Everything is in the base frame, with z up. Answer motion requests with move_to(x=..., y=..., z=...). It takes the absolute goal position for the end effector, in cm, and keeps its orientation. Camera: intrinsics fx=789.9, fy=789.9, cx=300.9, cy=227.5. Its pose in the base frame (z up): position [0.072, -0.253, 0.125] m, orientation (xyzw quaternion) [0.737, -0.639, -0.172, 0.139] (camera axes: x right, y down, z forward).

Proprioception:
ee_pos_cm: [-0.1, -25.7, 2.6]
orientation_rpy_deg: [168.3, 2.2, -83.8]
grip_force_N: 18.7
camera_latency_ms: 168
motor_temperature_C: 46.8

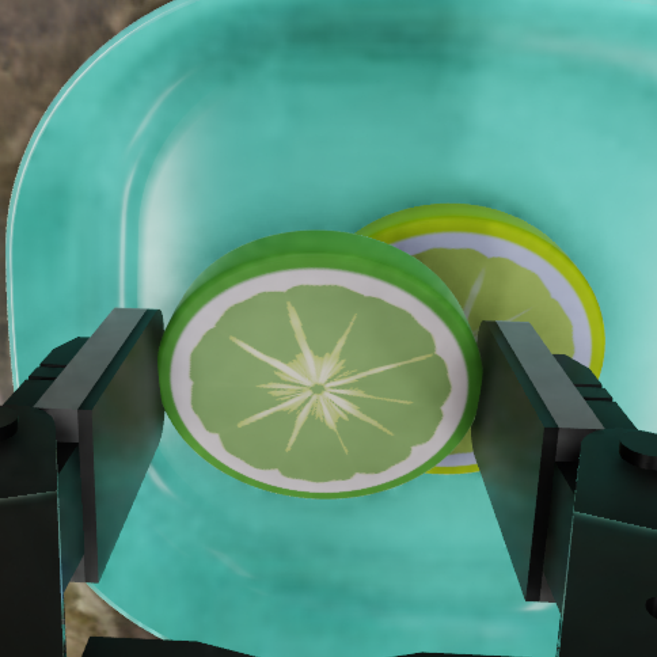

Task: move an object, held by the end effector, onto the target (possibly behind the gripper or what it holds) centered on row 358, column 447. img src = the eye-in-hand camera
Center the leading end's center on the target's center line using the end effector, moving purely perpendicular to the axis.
move_to(x=-0.1, y=-27.8, z=2.6)
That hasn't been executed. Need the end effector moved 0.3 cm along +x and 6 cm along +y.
move_to(x=0.2, y=-19.7, z=2.6)
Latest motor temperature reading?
46.8 C
